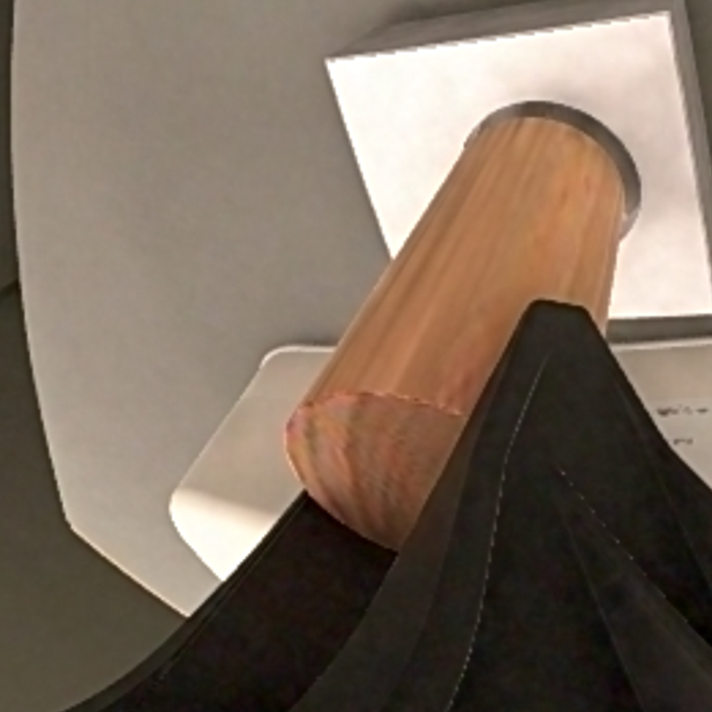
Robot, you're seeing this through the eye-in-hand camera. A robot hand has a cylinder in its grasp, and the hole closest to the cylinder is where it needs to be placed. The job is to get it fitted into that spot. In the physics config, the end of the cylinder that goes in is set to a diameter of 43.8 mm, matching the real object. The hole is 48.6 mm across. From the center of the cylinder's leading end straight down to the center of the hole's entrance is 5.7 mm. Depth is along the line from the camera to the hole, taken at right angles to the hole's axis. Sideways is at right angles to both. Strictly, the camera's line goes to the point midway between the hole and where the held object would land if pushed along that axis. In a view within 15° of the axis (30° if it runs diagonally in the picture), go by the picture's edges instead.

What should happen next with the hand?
Tilt the cylinder's rear end 4 deg left and 4 deg farther from the camera, pivoting on its leading end. Then push it straight in.
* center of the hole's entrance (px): [547, 186]
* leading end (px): [537, 195]
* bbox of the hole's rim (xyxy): [459, 101, 640, 262]
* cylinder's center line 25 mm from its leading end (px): [516, 251]
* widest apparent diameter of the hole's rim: 187 px
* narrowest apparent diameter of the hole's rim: 154 px
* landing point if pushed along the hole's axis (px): [543, 184]
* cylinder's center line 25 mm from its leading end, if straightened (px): [506, 251]
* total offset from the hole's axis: 1.1 mm
